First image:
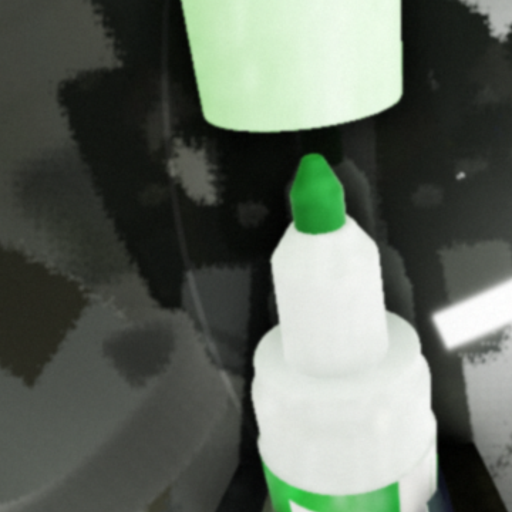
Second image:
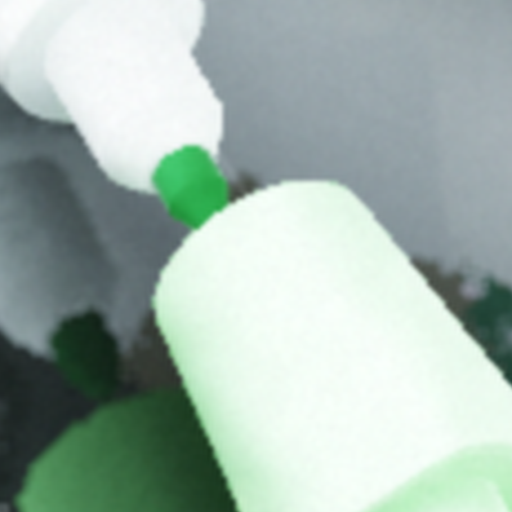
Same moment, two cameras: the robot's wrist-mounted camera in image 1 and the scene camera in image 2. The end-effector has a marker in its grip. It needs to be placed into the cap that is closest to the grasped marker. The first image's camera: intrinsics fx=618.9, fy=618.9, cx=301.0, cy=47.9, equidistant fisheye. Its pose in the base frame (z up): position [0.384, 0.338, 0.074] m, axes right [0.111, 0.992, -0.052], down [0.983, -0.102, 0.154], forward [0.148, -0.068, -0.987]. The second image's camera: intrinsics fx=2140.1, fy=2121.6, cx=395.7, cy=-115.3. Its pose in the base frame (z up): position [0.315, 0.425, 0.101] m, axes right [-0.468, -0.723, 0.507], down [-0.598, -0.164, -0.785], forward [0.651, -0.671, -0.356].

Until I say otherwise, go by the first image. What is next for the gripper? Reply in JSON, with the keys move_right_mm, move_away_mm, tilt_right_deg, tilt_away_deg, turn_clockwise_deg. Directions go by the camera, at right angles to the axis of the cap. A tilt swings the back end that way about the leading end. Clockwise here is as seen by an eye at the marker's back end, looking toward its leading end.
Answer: {"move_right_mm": -0.2, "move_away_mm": -1.6, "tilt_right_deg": -1, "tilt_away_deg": 0, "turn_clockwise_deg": 0}
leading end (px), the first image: (311, 156)
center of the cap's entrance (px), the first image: (302, 102)
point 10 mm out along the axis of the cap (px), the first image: (316, 221)
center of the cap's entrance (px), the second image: (262, 265)
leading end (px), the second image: (217, 230)
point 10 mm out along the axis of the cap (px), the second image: (199, 161)
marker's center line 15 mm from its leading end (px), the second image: (128, 81)
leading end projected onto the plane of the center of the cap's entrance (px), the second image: (249, 283)
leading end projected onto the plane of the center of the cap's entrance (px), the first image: (305, 97)
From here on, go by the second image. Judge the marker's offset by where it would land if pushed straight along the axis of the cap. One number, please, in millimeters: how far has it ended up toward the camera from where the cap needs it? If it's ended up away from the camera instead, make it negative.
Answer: -1 mm
